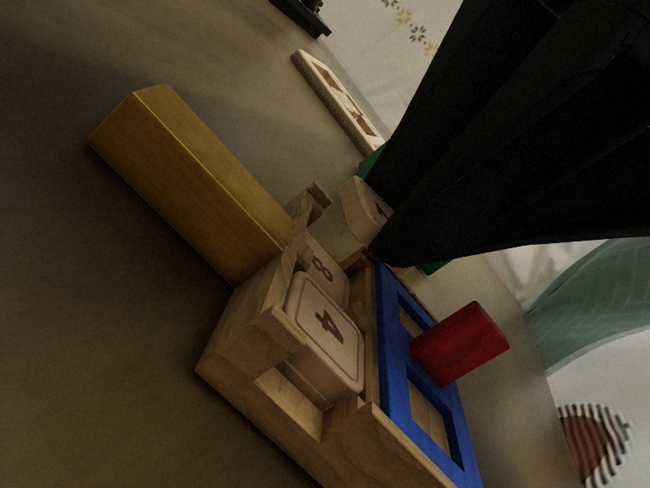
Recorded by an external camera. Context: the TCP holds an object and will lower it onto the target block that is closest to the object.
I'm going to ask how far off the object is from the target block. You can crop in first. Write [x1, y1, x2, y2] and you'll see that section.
[230, 150, 420, 340]
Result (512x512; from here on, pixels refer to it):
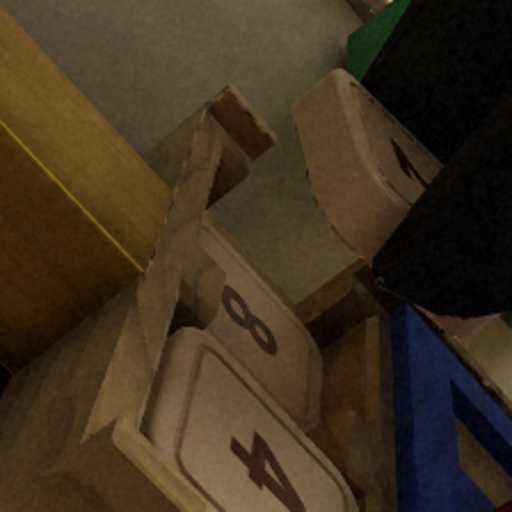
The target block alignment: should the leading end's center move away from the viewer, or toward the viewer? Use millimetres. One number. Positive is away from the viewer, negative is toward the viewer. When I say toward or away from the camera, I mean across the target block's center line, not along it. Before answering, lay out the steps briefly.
Leading end at [375, 220], target block at [250, 321]
Gap along the axis ≈ 19.8 mm
Pushed straight on, it lands at [250, 314]
Its miss has a component of 4.3 px away from the viewer
Scale that way ≈ 2.79 px/mm
Offset = 4.3 / 2.79 = 1.5 mm
=> -1.5
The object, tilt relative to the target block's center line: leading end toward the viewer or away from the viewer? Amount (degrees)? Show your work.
If it were straight, the object would be seen about 77° from end-on
It's seen about 75° from end-on
Its back end leans 77 - 75 = 2° toward the viewer, so its leading end points away from the viewer
=> 2° away
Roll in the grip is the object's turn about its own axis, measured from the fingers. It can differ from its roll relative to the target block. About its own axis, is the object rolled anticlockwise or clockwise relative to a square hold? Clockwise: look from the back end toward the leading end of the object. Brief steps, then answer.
Across its leading end, its midline runs from [298, 151] to [446, 284]
Square in the fingers, that would run from [298, 148] to [447, 286]
So it's rolled about 2° anticlockwise
=> Anticlockwise
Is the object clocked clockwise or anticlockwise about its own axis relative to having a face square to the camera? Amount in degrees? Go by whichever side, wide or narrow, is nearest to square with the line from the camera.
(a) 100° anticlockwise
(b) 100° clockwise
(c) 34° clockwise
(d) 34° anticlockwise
d
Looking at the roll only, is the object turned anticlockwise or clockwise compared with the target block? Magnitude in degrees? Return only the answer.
16° anticlockwise
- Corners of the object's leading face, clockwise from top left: [283, 90], [422, 220], [473, 357], [316, 221]
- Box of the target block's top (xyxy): [156, 196, 326, 461]
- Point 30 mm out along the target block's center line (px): [445, 175]
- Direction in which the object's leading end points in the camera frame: [-0.73, 0.59, 0.34]
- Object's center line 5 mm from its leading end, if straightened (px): [408, 196]
